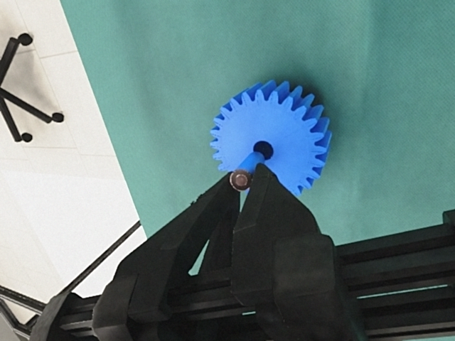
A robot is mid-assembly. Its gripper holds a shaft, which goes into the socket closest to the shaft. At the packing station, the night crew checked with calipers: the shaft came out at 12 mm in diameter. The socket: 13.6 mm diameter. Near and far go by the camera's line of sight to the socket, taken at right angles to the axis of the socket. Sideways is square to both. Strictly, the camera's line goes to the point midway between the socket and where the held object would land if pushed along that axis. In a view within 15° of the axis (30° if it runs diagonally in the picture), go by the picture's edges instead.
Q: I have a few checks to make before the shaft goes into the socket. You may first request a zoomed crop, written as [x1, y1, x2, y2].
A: [200, 110, 300, 210]
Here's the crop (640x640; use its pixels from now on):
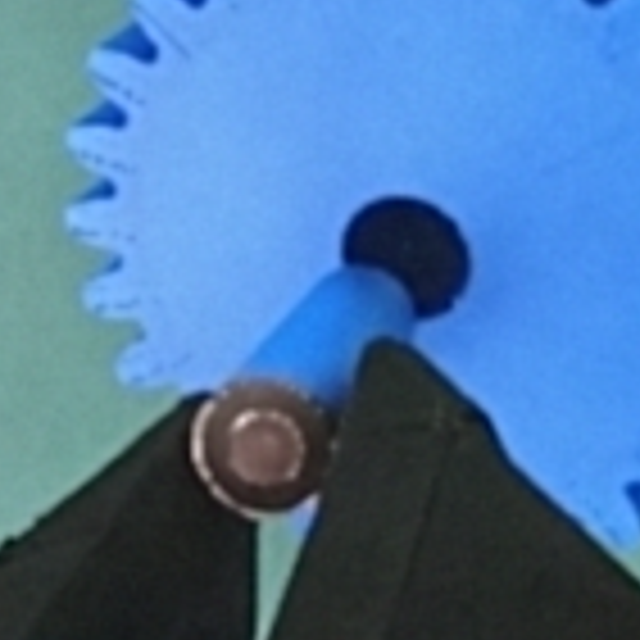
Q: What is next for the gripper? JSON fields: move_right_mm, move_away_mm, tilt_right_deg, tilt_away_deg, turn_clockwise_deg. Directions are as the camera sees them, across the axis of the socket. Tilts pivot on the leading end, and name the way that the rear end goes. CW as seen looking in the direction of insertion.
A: {"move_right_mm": 0.0, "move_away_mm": -6.2, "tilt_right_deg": 0, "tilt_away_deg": 18, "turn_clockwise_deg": 0}
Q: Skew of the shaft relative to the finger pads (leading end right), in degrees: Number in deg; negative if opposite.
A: -2
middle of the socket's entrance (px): [405, 258]
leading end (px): [359, 320]
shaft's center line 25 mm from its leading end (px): [318, 375]
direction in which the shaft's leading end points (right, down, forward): [0.24, -0.24, 0.94]
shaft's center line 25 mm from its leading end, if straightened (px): [274, 433]
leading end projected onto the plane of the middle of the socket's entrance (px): [375, 298]
